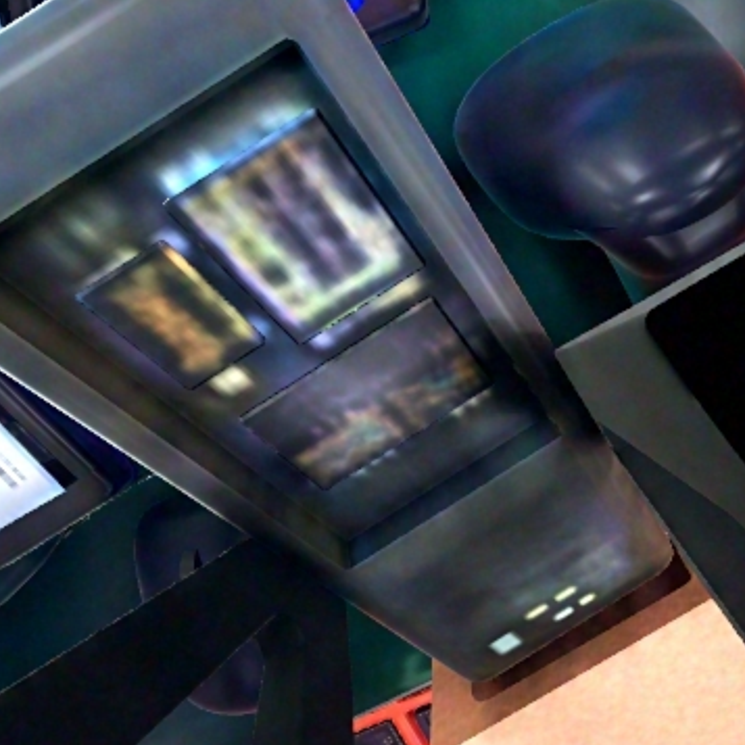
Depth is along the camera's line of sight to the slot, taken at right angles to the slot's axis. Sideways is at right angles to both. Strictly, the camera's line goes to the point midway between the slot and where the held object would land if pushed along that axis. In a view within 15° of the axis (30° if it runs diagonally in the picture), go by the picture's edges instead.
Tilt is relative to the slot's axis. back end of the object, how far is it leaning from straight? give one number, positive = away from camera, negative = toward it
-16.5°
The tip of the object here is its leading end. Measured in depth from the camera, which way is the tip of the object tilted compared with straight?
Away from the camera
